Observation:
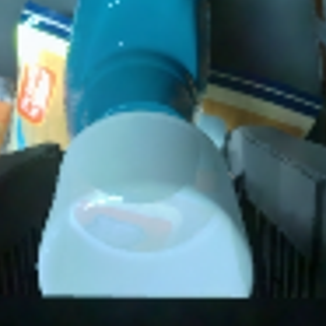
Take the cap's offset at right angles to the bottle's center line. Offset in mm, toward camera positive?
5 mm
